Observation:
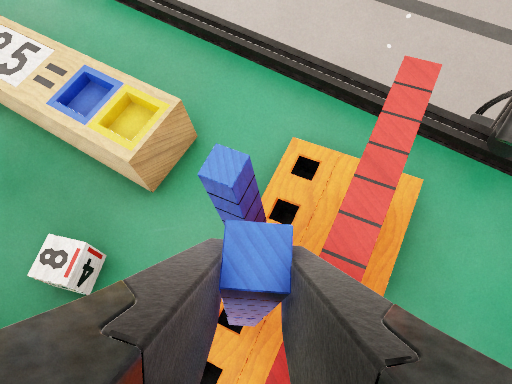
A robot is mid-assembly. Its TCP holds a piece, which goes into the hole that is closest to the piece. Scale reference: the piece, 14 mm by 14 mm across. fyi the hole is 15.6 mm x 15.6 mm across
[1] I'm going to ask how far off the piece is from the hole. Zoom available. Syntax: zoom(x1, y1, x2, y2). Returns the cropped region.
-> zoom(180, 250, 300, 370)
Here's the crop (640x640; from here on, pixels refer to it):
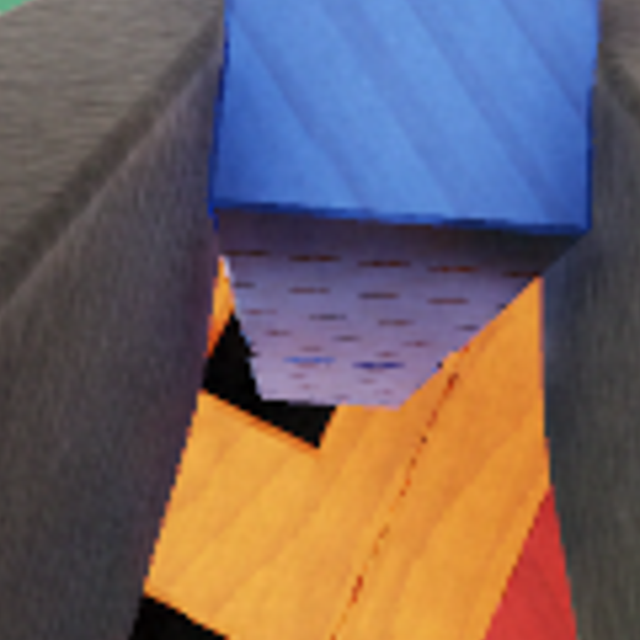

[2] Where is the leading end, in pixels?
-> [335, 329]

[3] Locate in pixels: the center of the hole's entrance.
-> [285, 350]

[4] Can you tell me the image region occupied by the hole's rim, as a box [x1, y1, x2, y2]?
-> [186, 249, 384, 455]

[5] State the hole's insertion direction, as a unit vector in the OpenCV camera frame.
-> [0.12, 0.44, 0.89]

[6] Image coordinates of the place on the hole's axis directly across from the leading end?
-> [248, 315]

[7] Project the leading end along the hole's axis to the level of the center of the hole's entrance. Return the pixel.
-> [366, 363]

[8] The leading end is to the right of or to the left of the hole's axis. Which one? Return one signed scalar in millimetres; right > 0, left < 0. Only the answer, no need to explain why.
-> 9

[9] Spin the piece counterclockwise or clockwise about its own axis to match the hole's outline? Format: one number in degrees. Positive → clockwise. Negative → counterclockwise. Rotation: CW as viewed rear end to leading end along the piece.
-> 22

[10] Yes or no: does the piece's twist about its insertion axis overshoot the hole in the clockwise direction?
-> No

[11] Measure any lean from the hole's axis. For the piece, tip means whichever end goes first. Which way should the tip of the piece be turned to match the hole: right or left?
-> Right

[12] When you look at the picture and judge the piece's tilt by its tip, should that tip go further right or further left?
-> The tip should go further right.

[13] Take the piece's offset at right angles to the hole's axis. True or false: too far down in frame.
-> True

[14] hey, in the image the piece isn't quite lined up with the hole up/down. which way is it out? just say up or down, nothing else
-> down

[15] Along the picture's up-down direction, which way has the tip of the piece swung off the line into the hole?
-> Upward

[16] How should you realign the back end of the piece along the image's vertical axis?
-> Tilt it up

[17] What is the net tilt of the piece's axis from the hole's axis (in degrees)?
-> 11
